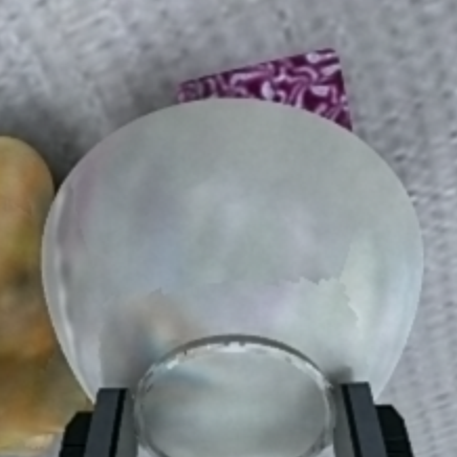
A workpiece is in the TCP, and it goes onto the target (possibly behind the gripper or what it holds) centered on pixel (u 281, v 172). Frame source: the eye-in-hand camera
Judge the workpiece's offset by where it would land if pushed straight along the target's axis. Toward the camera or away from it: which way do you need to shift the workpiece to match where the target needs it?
Toward
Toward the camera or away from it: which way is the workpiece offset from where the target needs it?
Away
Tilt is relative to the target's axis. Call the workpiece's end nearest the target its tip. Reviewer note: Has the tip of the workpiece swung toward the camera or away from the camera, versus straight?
The tip has swung 2° away from the camera.
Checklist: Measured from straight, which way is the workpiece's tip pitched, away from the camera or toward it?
The tip is pitched 2° away from the camera.
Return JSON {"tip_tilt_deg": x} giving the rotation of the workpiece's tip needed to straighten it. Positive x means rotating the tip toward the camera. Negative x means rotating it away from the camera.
{"tip_tilt_deg": 2}
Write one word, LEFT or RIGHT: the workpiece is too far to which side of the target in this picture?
LEFT
